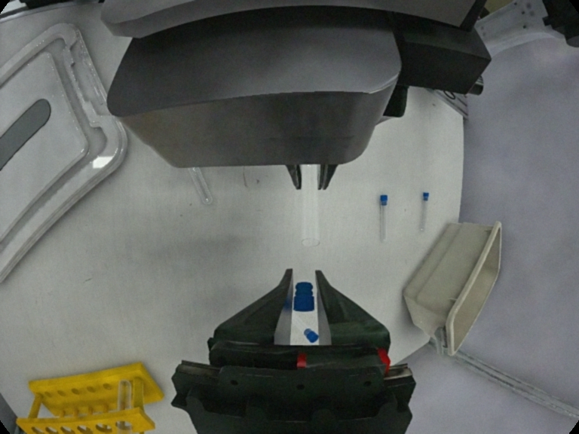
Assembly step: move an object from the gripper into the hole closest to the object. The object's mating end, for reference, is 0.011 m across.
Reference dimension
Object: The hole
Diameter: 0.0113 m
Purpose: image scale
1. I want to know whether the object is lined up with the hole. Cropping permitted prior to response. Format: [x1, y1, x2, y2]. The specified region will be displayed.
[260, 230, 360, 330]
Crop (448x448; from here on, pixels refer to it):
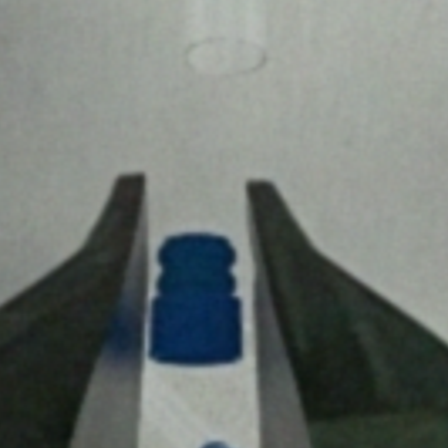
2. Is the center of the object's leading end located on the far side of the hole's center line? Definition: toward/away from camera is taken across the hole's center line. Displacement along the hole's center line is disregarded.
Yes
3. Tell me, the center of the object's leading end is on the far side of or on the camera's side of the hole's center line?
Far side
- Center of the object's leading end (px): (196, 241)
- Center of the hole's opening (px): (225, 58)
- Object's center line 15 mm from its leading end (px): (195, 347)
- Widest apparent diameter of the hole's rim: 78 px
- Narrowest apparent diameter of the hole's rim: 34 px
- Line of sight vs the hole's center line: 64°
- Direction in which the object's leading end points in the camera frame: [0.03, -0.86, 0.51]
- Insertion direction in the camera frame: [0.04, -0.84, 0.53]
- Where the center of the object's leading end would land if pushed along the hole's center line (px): (198, 71)
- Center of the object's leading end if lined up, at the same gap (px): (225, 232)
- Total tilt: 2°
